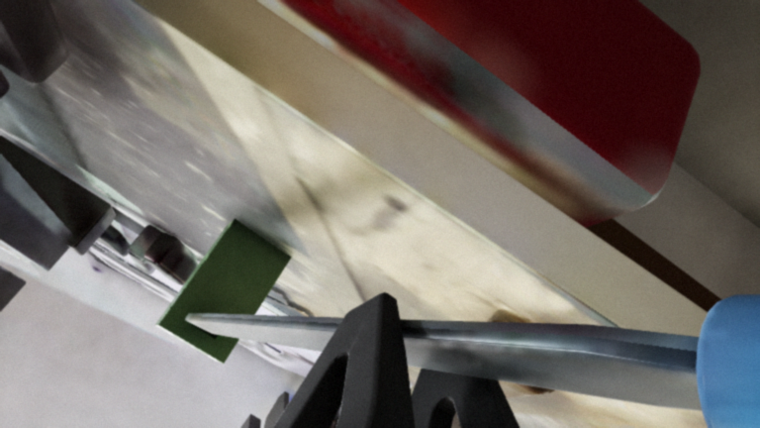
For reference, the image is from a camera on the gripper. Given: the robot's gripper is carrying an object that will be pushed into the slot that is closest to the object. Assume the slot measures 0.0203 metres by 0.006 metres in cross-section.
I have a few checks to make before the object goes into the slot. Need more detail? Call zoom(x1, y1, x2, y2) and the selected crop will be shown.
zoom(140, 260, 240, 360)
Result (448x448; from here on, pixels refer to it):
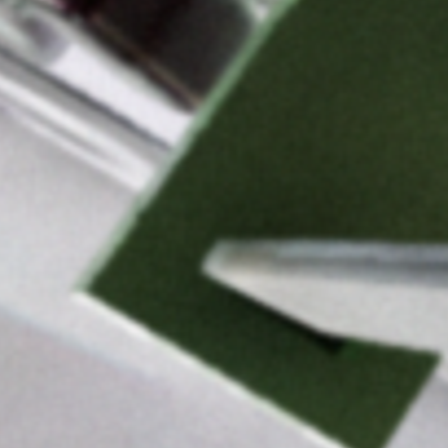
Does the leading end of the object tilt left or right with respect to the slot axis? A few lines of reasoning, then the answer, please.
Leading end at (274, 287)
50 mm back along its center line: (389, 299)
If it were straight, that would be at (343, 286)
The difference has a component of 47.8 px right
At about 9.9 px/mm, that's 47.8 / 9.9 = 4.8 mm
Its back end leans asin(4.8 / 50) = 6° that way, so its leading end points left
Answer: Left
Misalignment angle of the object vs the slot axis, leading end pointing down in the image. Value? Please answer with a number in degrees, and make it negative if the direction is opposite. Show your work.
Leading end at (274, 287)
50 mm back along its center line: (389, 299)
If it were straight, that would be at (343, 286)
The difference has a component of 13.2 px down in the image
At about 9.96 px/mm, that's 13.2 / 9.96 = 1.3 mm
Its back end leans asin(1.3 / 50) = 1° that way, so its leading end points up in the image
Answer: -1
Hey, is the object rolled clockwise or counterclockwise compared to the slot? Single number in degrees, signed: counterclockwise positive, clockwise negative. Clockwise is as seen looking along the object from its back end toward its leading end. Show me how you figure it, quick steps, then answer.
Across its leading end, its midline runs from (265, 303) to (283, 270)
Matched to the slot, that would run from (263, 303) to (285, 271)
So it's rolled about 5° counterclockwise
Answer: 5
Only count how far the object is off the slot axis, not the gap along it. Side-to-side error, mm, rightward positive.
-4.1 mm
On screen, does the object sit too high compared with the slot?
Yes
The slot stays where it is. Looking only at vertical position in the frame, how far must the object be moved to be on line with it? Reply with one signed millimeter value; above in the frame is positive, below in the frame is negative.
-2.0 mm
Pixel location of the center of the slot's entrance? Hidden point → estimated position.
(300, 303)
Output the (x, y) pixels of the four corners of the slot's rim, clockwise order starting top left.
(244, 239), (382, 324), (354, 366), (215, 282)
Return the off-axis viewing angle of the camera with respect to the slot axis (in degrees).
8°
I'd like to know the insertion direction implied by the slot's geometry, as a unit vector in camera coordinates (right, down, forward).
[-0.45, 0.19, 0.87]
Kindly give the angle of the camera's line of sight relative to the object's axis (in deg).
13°
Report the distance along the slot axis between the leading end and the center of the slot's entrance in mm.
Unclear when looking along the axis: probably 0 to 14 mm. A side view would help.
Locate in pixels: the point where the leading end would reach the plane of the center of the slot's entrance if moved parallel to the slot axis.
(266, 287)
